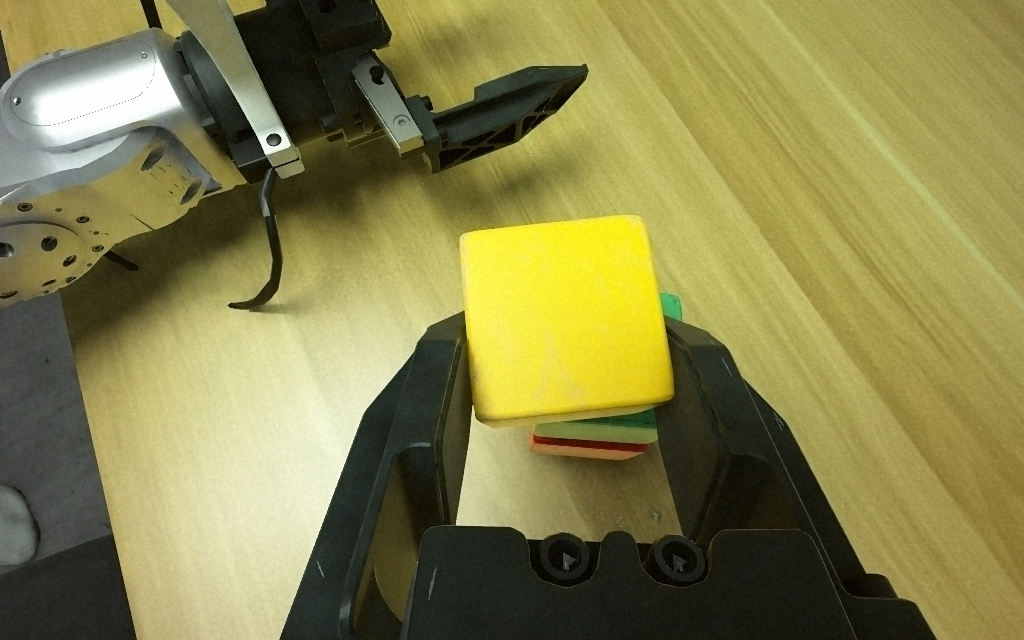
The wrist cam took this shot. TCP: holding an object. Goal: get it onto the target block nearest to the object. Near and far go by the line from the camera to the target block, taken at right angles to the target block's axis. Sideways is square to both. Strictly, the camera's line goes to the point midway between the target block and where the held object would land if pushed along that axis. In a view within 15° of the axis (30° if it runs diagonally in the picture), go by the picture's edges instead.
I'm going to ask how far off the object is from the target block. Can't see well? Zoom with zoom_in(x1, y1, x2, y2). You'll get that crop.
zoom_in(340, 40, 840, 540)
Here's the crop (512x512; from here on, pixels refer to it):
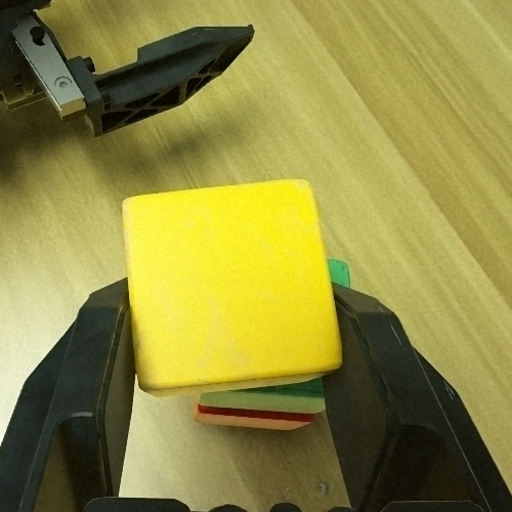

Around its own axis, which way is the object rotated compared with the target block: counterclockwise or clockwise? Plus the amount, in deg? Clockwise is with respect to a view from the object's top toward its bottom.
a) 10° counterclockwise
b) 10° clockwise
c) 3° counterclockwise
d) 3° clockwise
a

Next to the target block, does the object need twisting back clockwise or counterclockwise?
clockwise

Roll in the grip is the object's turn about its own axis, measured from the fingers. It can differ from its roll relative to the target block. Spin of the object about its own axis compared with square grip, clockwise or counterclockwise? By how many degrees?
8° counterclockwise

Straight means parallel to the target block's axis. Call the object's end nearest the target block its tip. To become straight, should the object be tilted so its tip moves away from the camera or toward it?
It should be tilted so its tip moves toward the camera.

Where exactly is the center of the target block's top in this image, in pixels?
(280, 321)

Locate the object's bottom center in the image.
(219, 315)

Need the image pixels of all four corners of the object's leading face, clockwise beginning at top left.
(139, 253), (282, 237), (305, 382), (153, 398)

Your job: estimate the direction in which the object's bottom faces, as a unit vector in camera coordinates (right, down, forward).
[0.04, 0.24, 0.97]

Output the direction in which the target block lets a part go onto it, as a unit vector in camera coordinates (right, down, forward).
[-0.01, 0.33, 0.95]

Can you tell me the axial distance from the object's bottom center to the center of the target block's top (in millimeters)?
2.8

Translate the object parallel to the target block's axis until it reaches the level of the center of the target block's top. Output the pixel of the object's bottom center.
(218, 318)
